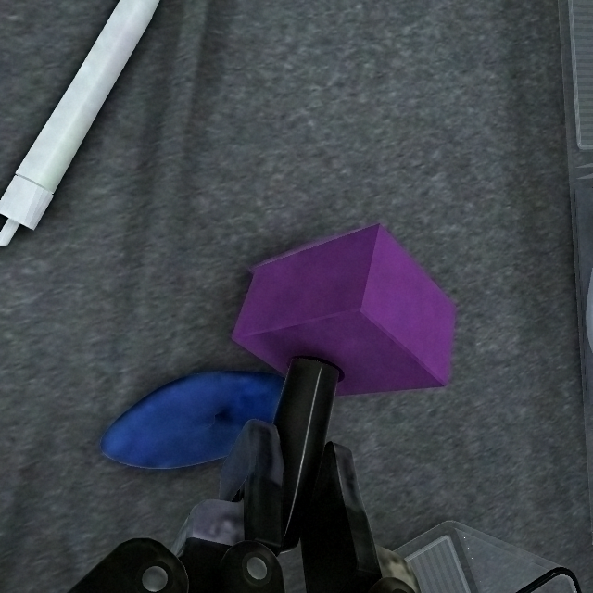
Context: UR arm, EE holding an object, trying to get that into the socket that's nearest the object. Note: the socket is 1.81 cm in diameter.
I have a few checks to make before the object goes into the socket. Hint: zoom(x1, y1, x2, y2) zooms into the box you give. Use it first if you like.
zoom(180, 310, 430, 560)
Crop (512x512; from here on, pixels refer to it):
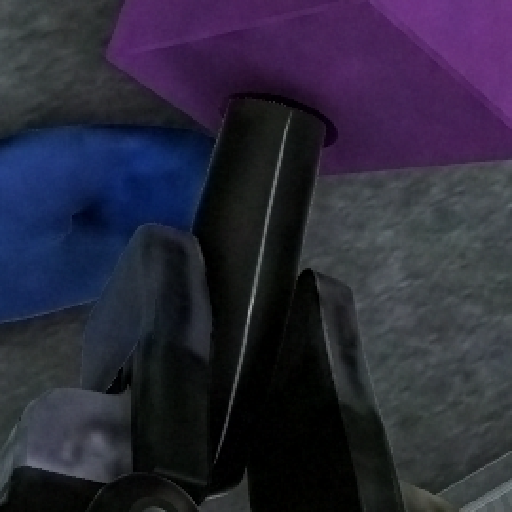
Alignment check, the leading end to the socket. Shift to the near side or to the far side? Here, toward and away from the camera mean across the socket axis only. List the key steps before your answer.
Leading end at (277, 113), socket at (277, 122)
Gap along the axis ≈ 1.5 mm
Pushed straight in, it lands at (280, 104)
Its miss has a component of 18.4 px to the near side
Scale that way ≈ 2.84 px/mm
Offset = 18.4 / 2.84 = 6.5 mm
So: far side
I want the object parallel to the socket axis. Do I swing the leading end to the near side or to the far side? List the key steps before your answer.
If it were straight, the object would be seen about 66° from end-on
It's seen about 79° from end-on
Its back end leans 79 - 66 = 13° to the far side, so its leading end points to the near side
So: far side
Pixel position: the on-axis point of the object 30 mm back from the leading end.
(222, 332)
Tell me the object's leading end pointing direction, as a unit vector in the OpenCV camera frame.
[0.25, -0.91, 0.31]
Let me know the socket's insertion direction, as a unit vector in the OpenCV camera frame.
[0.25, -0.82, 0.51]
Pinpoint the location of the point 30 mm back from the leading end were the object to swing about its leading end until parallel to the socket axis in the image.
(223, 326)
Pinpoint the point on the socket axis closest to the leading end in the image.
(275, 131)
